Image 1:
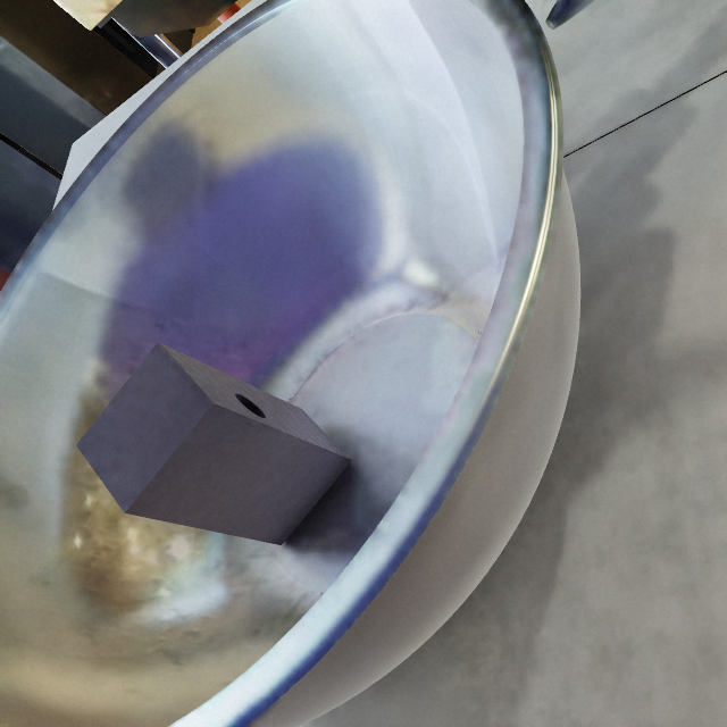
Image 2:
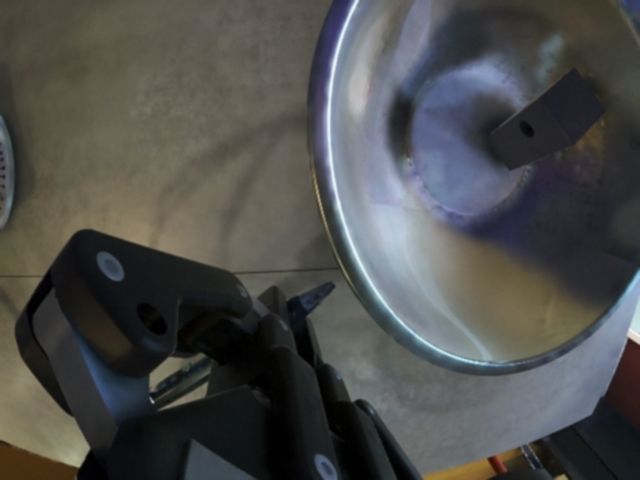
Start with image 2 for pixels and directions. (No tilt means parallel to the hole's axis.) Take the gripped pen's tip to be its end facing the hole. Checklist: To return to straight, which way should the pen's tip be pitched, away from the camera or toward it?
The tip should be pitched 5° away from the camera.
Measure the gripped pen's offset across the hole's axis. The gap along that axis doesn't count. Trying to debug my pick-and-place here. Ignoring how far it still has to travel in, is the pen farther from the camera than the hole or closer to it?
Closer
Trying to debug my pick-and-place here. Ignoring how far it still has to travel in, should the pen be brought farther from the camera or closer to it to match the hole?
Farther
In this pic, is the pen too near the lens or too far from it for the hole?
Too near
